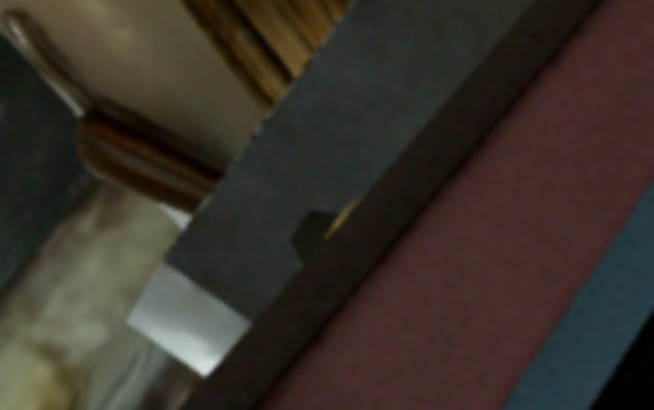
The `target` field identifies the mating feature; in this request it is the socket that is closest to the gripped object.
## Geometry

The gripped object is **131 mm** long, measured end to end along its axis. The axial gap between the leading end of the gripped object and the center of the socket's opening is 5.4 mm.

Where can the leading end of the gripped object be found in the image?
(331, 237)
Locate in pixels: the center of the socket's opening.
(328, 244)
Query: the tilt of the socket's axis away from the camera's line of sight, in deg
15
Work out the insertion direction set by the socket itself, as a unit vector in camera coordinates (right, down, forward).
[-0.29, 0.27, 0.92]
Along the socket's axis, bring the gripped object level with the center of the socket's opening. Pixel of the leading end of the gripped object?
(322, 245)
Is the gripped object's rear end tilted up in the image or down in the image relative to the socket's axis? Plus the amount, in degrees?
Unclear from this view: probably between 28° up and 60° down. I'd look again from closer, or from another side.
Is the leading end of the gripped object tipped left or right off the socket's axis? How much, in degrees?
Unclear from this view: probably between 62° left and 27° right. I'd look again from closer, or from another side.
